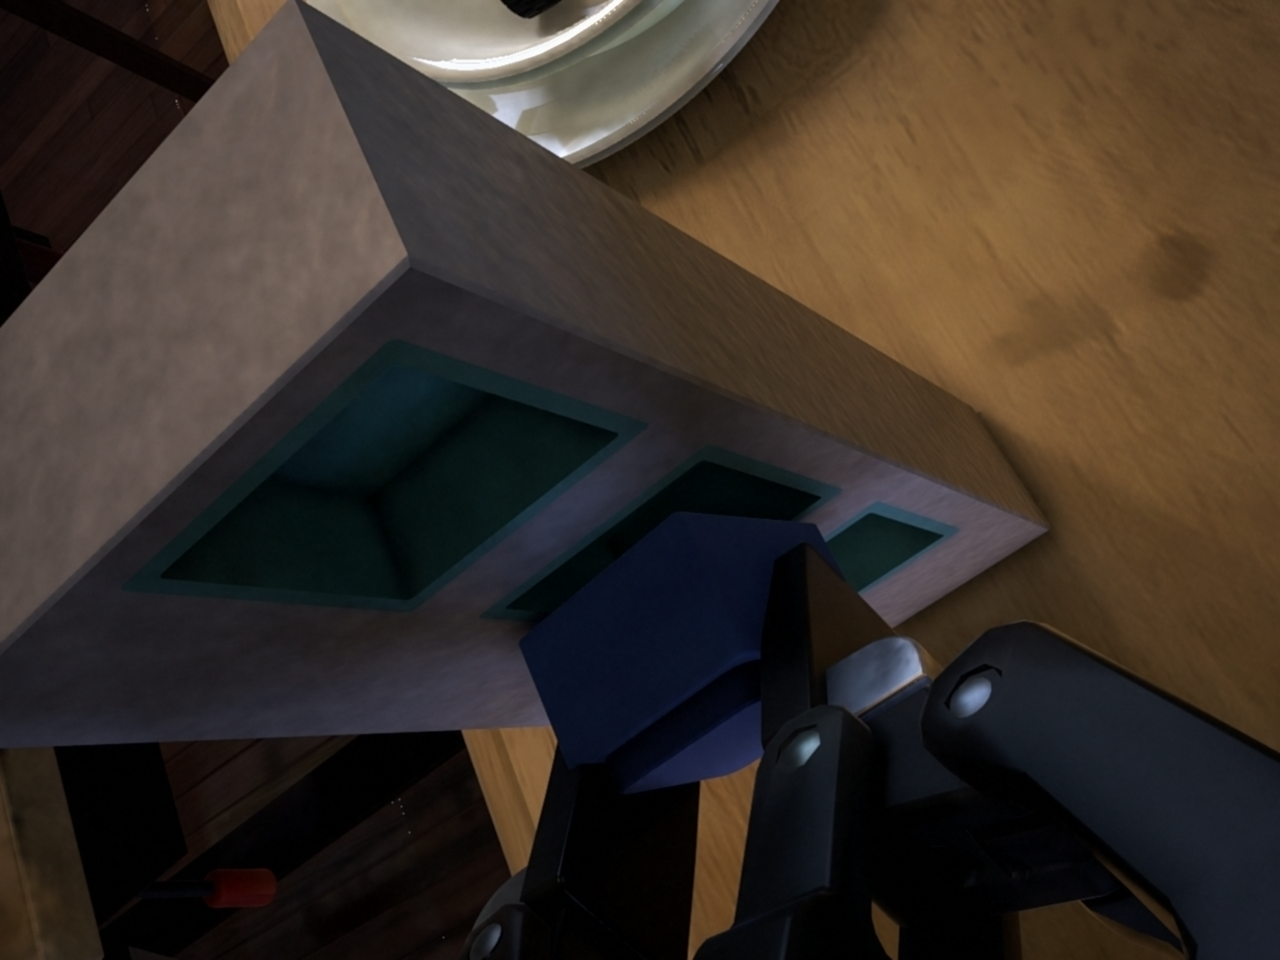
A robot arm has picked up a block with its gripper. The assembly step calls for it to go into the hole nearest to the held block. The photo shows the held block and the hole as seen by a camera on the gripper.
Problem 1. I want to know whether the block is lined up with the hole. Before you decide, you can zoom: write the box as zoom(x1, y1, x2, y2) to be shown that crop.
zoom(410, 350, 990, 930)
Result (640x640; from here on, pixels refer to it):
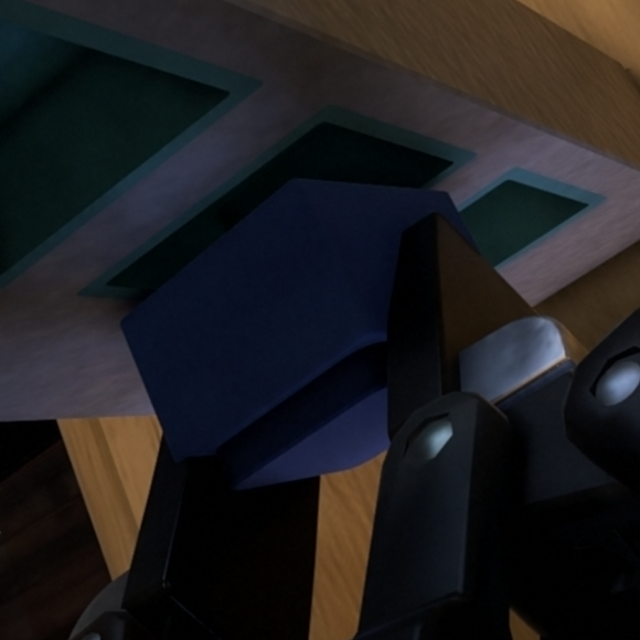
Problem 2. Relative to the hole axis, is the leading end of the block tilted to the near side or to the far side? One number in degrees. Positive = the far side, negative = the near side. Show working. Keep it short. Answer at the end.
Leading end at (286, 254)
20 mm back along its center line: (355, 401)
If it were straight, that would be at (357, 400)
The difference has a component of 0.2 px to the near side
At about 1.9 px/mm, that's 0.2 / 1.9 = 0.1 mm
Its back end leans asin(0.1 / 20) = 0° that way
=> 0
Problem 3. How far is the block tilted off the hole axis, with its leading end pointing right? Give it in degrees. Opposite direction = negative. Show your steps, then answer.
Leading end at (286, 254)
20 mm back along its center line: (355, 401)
If it were straight, that would be at (357, 400)
The difference has a component of 2.2 px left
At about 8.59 px/mm, that's 2.2 / 8.59 = 0.3 mm
Its back end leans asin(0.3 / 20) = 1° that way, so its leading end points right
=> 1
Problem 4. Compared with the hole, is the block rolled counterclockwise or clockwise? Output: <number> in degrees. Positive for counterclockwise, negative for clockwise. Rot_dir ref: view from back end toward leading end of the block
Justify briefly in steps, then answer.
Across its leading end, its midline runs from (204, 318) to (376, 183)
Matched to the hole, that would run from (193, 318) to (386, 184)
So it's rolled about 8° counterclockwise
=> 8
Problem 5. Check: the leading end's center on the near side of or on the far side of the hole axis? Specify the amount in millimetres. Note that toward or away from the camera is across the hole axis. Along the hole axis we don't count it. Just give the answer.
6.3 mm to the far side
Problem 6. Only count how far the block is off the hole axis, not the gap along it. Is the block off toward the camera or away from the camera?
away from the camera
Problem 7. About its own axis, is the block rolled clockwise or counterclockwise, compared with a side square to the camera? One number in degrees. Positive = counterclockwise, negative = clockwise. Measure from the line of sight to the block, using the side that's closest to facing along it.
34
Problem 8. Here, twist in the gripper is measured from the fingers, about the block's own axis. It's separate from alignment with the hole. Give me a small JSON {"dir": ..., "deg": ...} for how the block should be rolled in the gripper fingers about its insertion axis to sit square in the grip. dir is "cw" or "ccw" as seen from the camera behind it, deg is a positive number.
{"dir": "cw", "deg": 9}
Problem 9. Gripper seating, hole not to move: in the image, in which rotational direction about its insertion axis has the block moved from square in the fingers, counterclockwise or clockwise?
Counterclockwise
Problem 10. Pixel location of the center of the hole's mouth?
(287, 221)
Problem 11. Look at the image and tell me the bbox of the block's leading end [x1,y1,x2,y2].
[115, 175, 448, 321]
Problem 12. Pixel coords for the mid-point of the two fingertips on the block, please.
(354, 355)
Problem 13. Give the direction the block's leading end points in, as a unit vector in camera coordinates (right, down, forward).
[-0.39, -0.82, 0.41]
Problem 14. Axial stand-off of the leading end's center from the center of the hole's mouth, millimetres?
1.4 mm
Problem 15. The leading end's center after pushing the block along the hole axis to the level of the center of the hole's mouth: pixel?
(281, 244)
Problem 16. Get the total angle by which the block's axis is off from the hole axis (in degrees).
1
